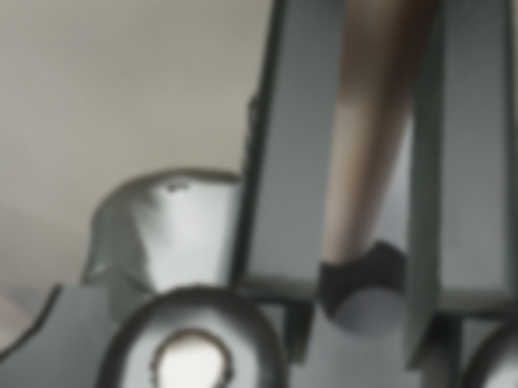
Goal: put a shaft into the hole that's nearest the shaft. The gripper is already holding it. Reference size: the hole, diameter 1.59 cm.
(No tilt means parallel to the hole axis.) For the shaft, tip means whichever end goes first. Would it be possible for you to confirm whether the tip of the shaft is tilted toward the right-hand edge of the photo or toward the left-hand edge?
It is tilted toward the left-hand edge.
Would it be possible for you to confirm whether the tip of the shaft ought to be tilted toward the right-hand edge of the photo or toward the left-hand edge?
It ought to be tilted toward the right-hand edge.
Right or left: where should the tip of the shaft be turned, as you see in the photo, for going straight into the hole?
right
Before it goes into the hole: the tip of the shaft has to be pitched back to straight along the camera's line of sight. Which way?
Toward the lens
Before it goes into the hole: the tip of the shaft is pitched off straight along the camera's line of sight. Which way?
Away from the lens
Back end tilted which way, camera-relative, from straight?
Toward the camera.
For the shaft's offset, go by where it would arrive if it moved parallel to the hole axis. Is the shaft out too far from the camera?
Yes
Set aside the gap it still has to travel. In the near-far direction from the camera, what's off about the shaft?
It's too far from the camera.
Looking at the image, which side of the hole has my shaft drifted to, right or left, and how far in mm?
Left, 3 mm
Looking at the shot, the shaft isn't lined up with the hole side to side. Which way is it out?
Left
